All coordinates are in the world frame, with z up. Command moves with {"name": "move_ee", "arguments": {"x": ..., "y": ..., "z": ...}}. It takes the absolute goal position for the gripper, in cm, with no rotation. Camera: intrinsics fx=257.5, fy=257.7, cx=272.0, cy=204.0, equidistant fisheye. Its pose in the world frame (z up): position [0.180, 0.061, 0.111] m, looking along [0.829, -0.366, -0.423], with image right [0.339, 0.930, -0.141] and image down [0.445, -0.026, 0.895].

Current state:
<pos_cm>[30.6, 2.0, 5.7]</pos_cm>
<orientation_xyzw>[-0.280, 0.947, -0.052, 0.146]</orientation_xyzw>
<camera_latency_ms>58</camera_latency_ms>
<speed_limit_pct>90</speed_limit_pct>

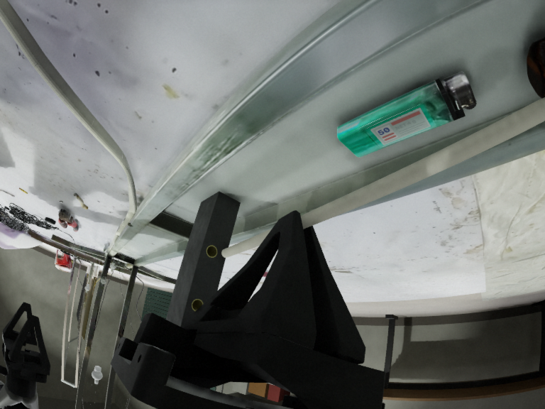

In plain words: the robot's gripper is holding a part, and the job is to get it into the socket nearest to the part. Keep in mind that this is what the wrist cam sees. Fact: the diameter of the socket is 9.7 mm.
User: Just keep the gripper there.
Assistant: {"name": "move_ee", "arguments": {"x": 30.6, "y": 2.0, "z": 5.7}}

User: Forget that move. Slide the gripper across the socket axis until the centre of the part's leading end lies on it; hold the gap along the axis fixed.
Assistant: {"name": "move_ee", "arguments": {"x": 30.8, "y": 2.1, "z": 5.2}}
